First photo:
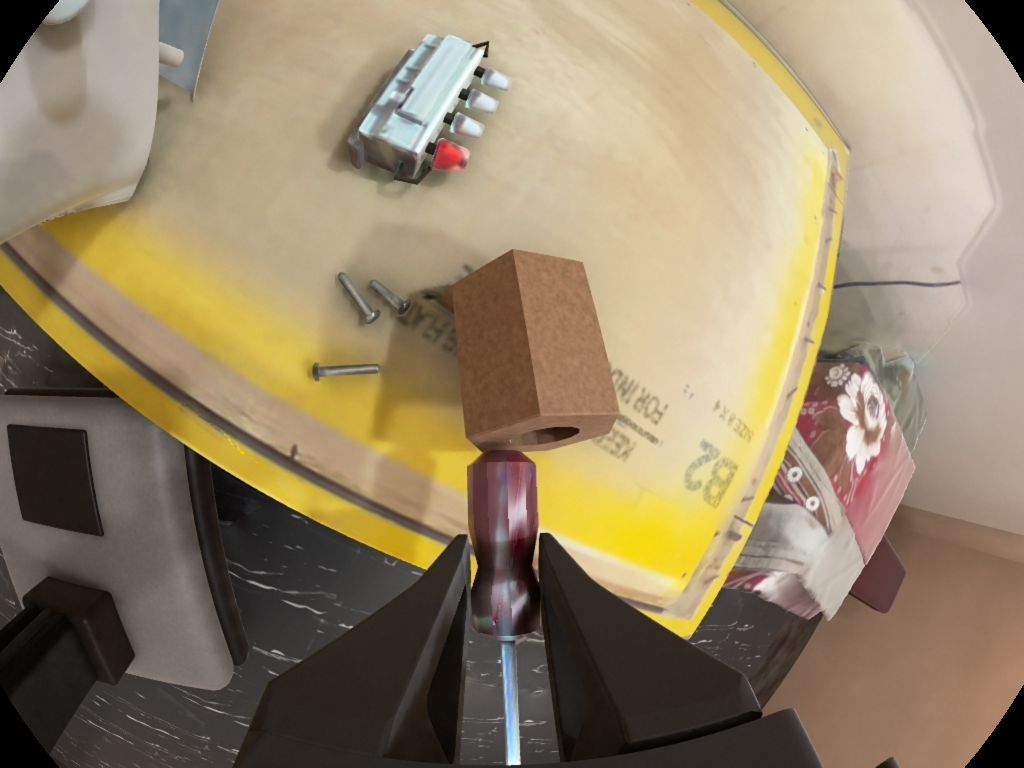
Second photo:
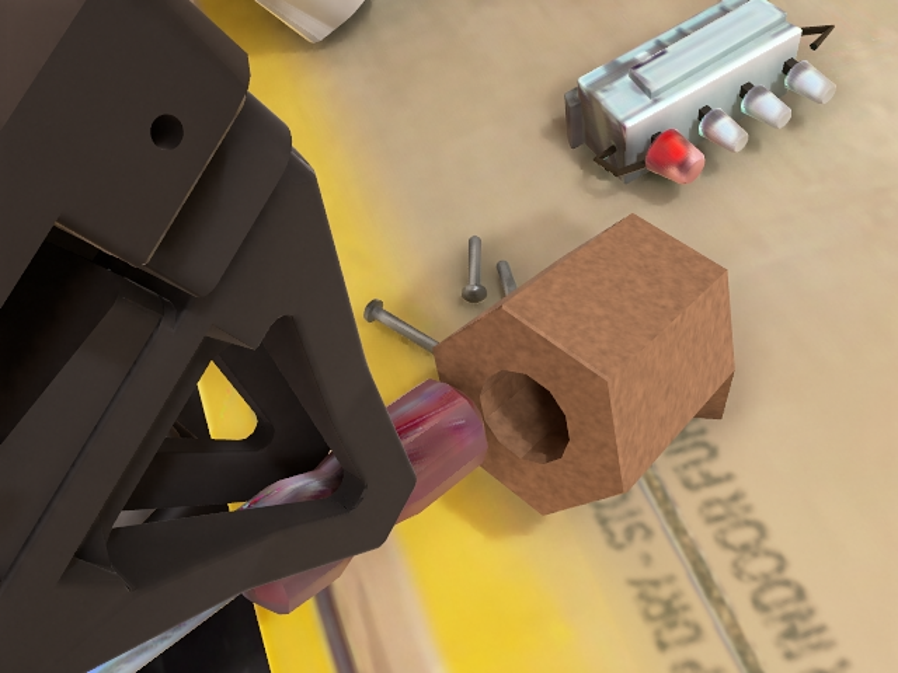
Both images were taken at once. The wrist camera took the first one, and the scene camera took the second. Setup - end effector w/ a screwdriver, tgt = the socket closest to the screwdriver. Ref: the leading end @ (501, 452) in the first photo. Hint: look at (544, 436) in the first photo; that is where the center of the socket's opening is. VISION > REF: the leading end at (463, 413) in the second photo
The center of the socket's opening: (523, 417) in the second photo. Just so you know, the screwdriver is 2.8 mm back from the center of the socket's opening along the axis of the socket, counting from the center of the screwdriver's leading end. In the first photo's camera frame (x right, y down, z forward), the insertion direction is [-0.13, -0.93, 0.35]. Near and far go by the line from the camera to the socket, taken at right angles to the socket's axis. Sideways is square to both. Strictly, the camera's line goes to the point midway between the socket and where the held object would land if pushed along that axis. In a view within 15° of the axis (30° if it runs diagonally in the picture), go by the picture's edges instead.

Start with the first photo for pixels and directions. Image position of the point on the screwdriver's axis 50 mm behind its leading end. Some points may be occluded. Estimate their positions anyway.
(507, 617)

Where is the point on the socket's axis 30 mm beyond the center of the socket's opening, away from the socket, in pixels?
(560, 536)

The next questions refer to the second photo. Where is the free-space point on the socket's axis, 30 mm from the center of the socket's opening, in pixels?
(426, 502)

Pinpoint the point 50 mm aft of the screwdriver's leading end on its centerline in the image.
(267, 557)

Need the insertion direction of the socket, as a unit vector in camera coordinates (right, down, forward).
[0.62, -0.44, 0.65]

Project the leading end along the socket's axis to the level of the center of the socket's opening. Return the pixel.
(471, 407)

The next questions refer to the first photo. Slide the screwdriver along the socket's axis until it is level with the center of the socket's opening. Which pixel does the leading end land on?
(500, 443)

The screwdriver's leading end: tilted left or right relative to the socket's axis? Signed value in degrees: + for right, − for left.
6

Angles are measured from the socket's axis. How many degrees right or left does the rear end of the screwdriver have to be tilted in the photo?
6° right.

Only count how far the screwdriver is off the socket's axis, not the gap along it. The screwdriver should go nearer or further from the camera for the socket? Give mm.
Nearer, 1 mm.

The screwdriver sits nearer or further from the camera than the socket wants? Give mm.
Further, 1 mm.

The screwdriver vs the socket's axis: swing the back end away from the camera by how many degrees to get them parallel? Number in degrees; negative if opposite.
-2

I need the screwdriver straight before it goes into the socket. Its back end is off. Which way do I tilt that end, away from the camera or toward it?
Toward the camera.

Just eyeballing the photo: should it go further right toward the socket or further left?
It should go further right.

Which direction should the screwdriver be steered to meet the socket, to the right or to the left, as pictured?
It should be steered to the right.
